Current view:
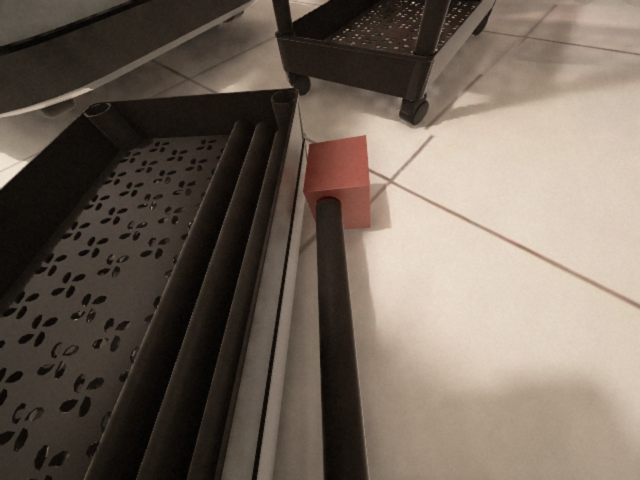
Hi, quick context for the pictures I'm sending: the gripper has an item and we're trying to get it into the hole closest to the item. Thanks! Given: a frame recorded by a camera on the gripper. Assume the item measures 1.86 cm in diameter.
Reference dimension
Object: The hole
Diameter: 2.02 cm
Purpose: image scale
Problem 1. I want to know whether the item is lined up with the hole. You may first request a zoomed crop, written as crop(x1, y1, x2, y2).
crop(250, 130, 410, 290)
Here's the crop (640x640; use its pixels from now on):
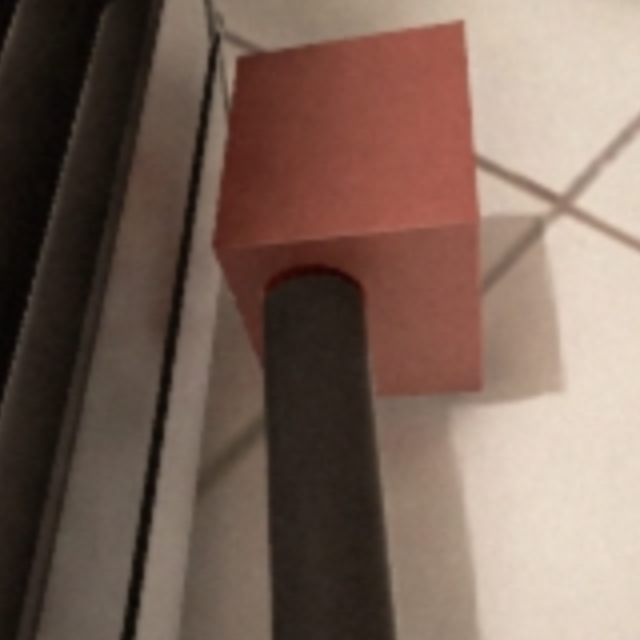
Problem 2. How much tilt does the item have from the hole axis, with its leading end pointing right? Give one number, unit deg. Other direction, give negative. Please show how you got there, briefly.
Leading end at (313, 308)
50 mm back along its center line: (330, 568)
If it were straight, that would be at (299, 566)
The difference has a component of 30.7 px right
At about 6.56 px/mm, that's 30.7 / 6.56 = 4.7 mm
Its back end leans asin(4.7 / 50) = 5° that way, so its leading end points left
Final answer: -5
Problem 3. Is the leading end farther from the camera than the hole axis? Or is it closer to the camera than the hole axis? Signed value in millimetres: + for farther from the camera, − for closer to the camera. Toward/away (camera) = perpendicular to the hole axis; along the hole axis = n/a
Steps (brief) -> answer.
Leading end at (313, 308), hole at (313, 301)
Gap along the axis ≈ 5.3 mm
Pushed straight in, it lands at (314, 285)
Its miss has a component of 15.7 px closer to the camera
Scale that way ≈ 3.47 px/mm
Offset = 15.7 / 3.47 = 4.5 mm
Final answer: -4.5
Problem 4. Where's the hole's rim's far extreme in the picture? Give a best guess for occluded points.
(311, 333)
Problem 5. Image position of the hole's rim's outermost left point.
(259, 298)
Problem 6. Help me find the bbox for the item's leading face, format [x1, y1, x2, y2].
[261, 274, 365, 338]
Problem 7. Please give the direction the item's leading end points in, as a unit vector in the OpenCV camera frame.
[-0.03, -0.87, 0.49]
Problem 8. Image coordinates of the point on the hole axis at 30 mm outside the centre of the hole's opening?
(306, 438)
